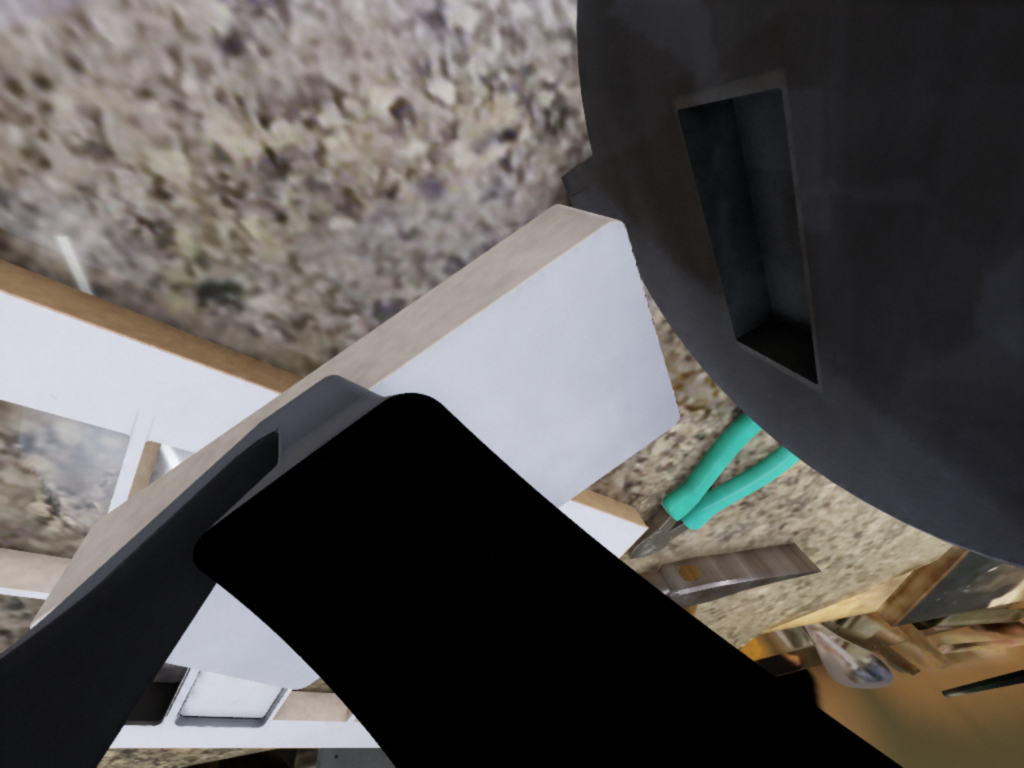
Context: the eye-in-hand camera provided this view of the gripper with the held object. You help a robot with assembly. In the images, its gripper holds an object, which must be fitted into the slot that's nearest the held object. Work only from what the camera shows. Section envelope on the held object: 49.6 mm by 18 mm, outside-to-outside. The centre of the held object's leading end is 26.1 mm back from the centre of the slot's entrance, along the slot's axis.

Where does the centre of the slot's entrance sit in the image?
(751, 255)
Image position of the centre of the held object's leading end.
(629, 321)
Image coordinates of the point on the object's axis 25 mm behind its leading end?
(526, 393)
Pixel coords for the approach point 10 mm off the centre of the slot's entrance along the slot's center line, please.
(705, 283)
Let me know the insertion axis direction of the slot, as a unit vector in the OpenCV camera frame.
[0.84, -0.53, -0.10]
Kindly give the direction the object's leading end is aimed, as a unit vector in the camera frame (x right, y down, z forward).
[0.82, -0.57, 0.02]
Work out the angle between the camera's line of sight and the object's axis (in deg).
70
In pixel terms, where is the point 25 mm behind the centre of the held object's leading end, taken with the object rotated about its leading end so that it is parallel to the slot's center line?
(523, 386)
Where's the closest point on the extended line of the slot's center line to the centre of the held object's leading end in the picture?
(633, 328)
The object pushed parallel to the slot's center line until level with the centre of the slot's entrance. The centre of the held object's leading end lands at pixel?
(747, 247)
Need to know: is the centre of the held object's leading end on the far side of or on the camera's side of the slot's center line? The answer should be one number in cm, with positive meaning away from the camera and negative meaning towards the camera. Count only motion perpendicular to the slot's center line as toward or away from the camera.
-0.02
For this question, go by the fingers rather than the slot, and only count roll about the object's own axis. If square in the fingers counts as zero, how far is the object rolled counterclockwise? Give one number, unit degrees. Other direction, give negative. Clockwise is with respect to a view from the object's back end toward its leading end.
-5
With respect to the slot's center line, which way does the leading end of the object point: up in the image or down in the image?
up
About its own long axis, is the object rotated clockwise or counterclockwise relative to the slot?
clockwise
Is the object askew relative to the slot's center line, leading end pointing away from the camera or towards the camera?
away
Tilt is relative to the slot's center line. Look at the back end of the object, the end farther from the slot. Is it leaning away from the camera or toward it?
Toward it
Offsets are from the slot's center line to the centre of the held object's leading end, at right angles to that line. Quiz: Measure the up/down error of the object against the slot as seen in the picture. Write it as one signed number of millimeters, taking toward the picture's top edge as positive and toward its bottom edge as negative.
+1.6 mm
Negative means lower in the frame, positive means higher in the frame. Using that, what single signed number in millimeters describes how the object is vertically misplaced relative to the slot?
+1.6 mm
